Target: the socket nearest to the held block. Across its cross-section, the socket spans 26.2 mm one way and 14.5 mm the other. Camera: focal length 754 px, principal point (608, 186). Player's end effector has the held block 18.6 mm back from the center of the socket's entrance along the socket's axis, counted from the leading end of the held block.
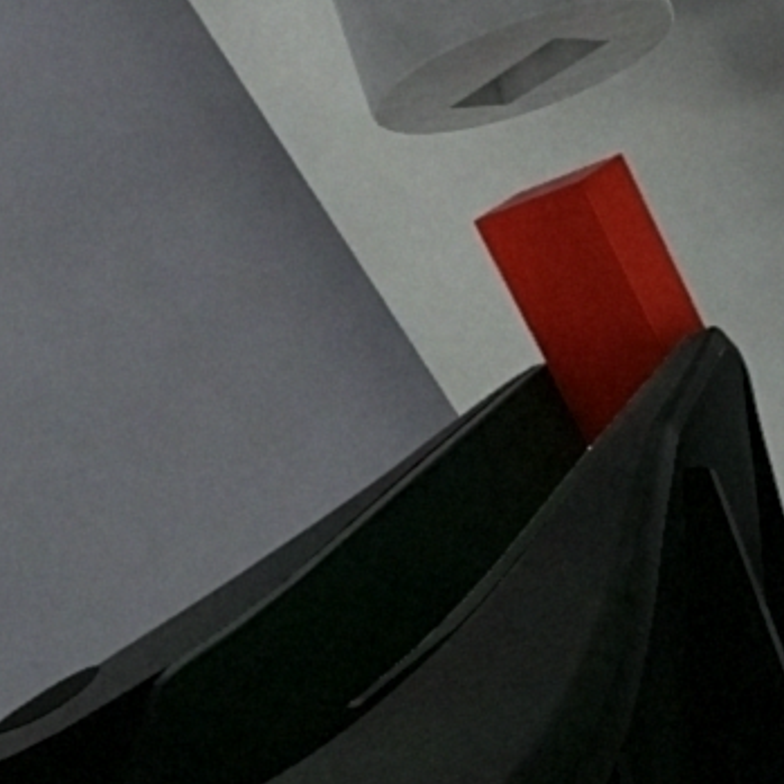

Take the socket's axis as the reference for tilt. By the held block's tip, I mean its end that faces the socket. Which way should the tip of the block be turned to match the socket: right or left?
Right
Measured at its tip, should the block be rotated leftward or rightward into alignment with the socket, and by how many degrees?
Rightward, 6°
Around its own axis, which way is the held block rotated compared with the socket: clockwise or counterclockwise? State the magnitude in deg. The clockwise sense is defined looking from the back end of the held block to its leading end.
0°
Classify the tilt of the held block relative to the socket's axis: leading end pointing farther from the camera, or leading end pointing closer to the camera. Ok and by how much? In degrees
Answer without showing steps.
closer, 14°
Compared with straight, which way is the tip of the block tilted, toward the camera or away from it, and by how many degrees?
Toward the camera, 14°
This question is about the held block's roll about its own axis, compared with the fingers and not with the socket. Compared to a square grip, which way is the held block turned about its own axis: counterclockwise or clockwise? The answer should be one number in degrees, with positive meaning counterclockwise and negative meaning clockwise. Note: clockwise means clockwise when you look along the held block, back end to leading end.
10
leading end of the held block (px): (545, 187)
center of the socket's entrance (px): (528, 75)
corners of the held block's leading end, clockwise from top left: (471, 221), (517, 192), (622, 151), (580, 180)
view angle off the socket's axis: 74°
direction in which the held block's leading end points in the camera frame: [-0.43, -0.89, -0.14]
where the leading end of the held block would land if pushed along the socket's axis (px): (507, 82)
